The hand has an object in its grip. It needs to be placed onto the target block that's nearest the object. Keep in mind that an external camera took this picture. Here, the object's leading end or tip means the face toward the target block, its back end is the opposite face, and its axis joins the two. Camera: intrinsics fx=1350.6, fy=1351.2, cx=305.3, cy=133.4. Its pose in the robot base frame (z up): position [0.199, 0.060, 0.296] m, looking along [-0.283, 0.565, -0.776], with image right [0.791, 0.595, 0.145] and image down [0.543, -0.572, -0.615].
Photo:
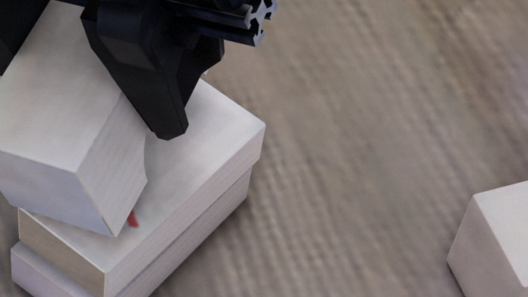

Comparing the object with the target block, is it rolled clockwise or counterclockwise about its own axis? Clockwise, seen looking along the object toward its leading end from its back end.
Counterclockwise
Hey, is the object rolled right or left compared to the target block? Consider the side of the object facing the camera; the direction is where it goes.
Right
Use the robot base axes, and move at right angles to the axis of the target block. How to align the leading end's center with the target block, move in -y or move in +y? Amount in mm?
0 mm
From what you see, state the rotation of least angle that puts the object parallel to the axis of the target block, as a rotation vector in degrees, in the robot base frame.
[-16, 13, 0]
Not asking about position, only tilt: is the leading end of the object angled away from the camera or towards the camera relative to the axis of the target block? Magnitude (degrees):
Away, 5 deg
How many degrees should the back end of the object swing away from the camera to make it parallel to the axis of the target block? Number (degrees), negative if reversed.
5
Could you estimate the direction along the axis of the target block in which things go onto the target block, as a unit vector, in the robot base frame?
[0.00, 0.00, -1.00]
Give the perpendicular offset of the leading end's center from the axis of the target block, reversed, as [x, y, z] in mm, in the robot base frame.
[7.8, 0.4, 0.0]
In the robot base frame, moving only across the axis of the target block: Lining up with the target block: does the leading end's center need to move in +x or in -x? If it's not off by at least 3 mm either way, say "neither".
+x
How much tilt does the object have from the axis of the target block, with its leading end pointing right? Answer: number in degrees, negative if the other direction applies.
19
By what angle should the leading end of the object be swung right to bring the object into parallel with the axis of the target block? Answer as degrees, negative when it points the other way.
-19
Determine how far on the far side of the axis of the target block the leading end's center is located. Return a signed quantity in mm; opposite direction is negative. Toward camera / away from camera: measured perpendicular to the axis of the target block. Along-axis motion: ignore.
4
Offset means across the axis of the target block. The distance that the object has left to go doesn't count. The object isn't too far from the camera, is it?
Yes, it is.
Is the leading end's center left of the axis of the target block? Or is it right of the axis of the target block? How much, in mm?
Left, 6 mm
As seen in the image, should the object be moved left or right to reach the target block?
Right
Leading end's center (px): (123, 115)
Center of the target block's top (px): (146, 161)
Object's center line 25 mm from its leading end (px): (90, 53)
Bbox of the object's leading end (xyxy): [10, 4, 231, 239]
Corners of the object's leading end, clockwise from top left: (130, 4), (231, 29), (116, 239), (10, 205)
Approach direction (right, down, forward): [-0.14, 0.61, 0.78]
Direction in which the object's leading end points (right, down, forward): [0.19, 0.54, 0.82]
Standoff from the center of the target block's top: 12 mm
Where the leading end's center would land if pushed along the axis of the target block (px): (121, 145)
